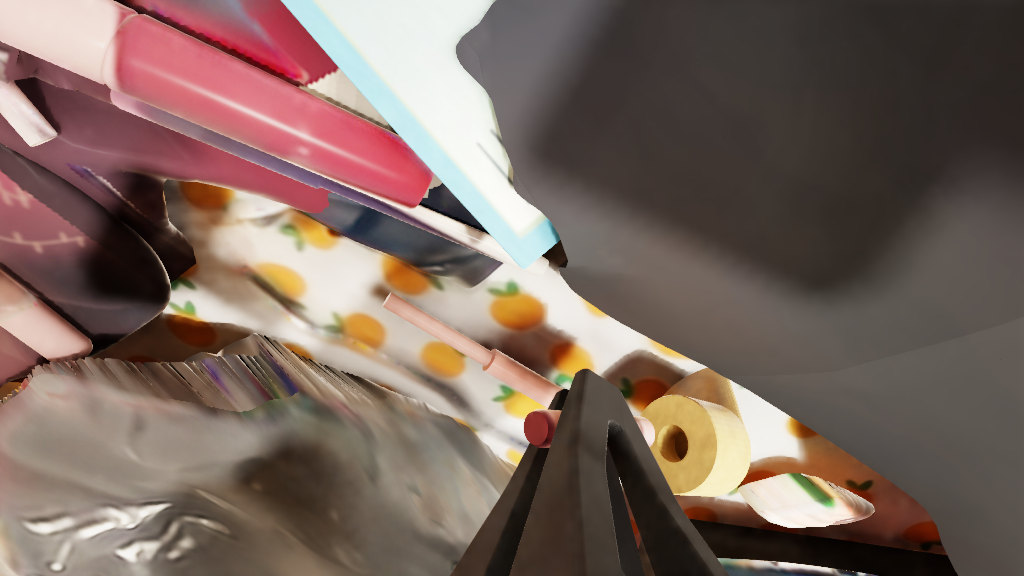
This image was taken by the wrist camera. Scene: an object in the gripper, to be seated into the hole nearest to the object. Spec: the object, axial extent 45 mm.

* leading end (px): (642, 432)
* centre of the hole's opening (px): (672, 443)
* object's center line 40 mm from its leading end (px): (550, 428)
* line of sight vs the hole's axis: 31.9°
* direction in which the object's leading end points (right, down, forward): [0.70, 0.20, 0.69]
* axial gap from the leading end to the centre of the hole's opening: 20.1 mm
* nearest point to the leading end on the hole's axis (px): (634, 437)
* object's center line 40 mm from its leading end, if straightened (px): (545, 416)
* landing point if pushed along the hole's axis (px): (680, 439)
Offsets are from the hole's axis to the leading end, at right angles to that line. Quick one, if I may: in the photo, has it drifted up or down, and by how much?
Up, 1.6 mm
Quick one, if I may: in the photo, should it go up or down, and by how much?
Down, 1.6 mm
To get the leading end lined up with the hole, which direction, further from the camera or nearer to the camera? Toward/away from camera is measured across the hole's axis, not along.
further
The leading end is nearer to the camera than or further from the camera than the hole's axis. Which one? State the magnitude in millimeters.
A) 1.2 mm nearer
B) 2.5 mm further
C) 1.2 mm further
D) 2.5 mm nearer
D
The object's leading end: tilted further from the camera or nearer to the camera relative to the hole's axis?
further
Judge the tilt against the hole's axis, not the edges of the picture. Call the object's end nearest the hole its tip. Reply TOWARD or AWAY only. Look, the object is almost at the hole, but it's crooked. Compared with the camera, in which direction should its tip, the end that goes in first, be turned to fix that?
TOWARD
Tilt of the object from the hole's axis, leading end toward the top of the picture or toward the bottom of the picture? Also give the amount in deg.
up, 3.6°
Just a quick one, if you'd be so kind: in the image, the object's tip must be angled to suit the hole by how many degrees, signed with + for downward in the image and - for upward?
+3.6°
